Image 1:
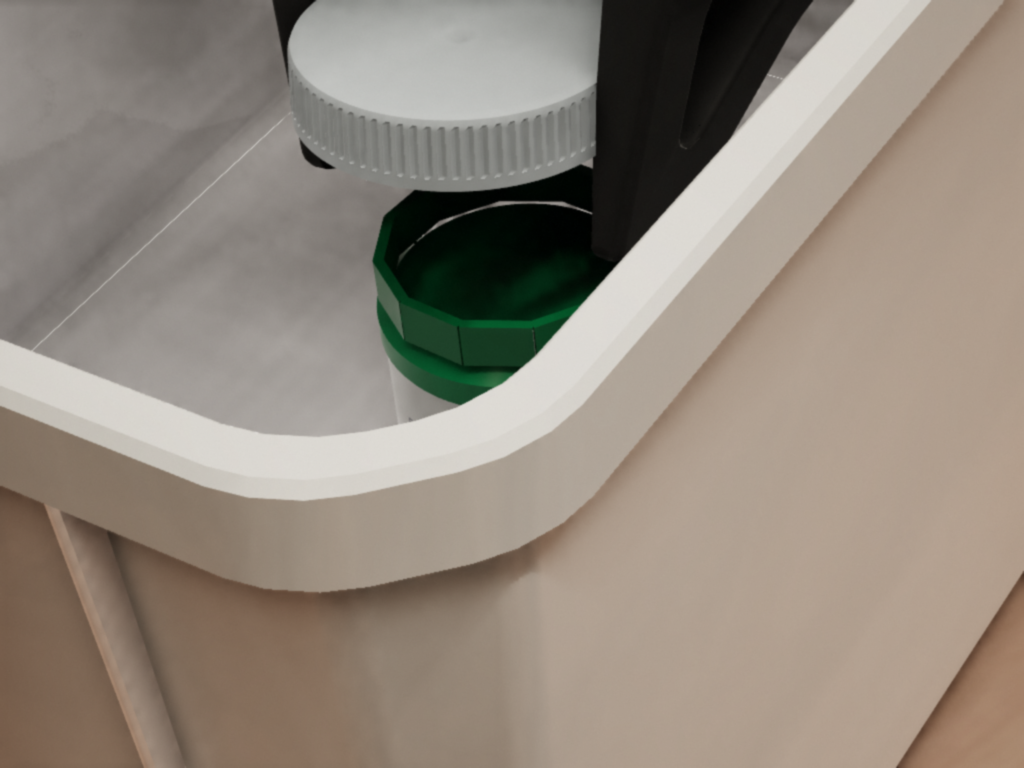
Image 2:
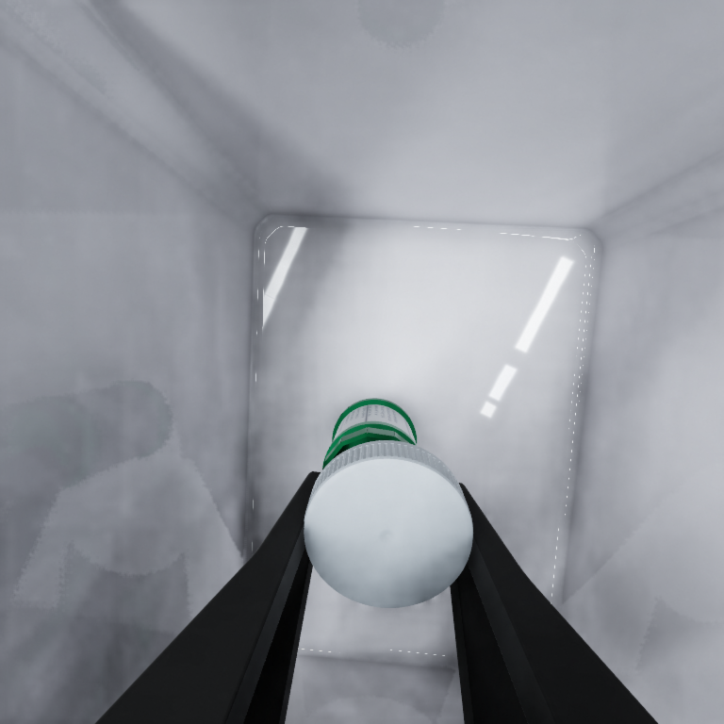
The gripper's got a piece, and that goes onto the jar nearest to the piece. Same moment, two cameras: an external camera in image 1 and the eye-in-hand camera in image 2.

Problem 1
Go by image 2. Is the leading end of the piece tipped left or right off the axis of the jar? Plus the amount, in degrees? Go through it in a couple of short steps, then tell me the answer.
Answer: Leading end at (386, 513)
10 mm back along its center line: (387, 539)
If it were straight, that would be at (387, 535)
The difference has a component of 0.2 px left
At about 4.27 px/mm, that's 0.2 / 4.27 = 0.0 mm
Its back end leans asin(0.0 / 10) = 0° that way
Answer: 0 deg
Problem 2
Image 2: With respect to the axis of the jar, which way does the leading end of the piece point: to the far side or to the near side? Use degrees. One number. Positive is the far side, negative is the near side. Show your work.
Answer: If it were straight, the piece would be seen about 28° from end-on
It's seen about 35° from end-on
Its back end leans 35 - 28 = 7° to the far side, so its leading end points to the near side
Answer: -7
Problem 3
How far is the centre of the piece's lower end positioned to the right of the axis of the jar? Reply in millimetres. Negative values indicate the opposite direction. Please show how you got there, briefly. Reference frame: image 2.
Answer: Leading end at (386, 513), jar at (373, 485)
Gap along the axis ≈ 21.4 mm
Pushed straight on, it lands at (384, 479)
Its miss has a component of 11.3 px right
Scale that way ≈ 3.08 px/mm
Offset = 11.3 / 3.08 = 3.7 mm
Answer: 3.7
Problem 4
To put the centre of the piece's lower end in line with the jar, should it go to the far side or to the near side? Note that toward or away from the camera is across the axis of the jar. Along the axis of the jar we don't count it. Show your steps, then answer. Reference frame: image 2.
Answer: Image 2: leading end at (386, 513), jar at (373, 485)
Image 1: leading end at (462, 102), jar at (512, 239)
Let g be the gap along the axis, d the offset away from image 2's camera, and s the offset to the right in image 2
s ≈ 3.7 mm
In image 2 it looks 6.9 mm out along the axis: 0.41 g + 0.91 d - 0.03 s = 6.9
In image 1 it looks 17.0 mm out along the axis: 0.79 g + 0.52 d + 0.32 s = 17.0
Solving: g = 21.3 mm, d = -1.9 mm
Answer: far side
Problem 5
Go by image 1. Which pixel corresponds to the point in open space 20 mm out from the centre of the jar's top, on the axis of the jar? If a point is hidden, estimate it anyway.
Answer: (498, 108)
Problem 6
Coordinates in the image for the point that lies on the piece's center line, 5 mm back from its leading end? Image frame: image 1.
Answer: (460, 65)
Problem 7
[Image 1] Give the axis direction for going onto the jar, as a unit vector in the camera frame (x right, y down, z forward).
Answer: [0.08, 0.75, 0.66]
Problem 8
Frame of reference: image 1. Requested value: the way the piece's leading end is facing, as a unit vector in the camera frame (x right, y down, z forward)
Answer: [0.03, 0.81, 0.58]
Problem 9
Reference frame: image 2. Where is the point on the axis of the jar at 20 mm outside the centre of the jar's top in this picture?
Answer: (372, 517)
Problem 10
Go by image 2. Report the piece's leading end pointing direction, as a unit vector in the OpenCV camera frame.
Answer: [0.05, -0.19, 0.98]
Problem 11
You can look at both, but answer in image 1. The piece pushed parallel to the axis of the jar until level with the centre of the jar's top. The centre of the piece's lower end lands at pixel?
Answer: (478, 242)
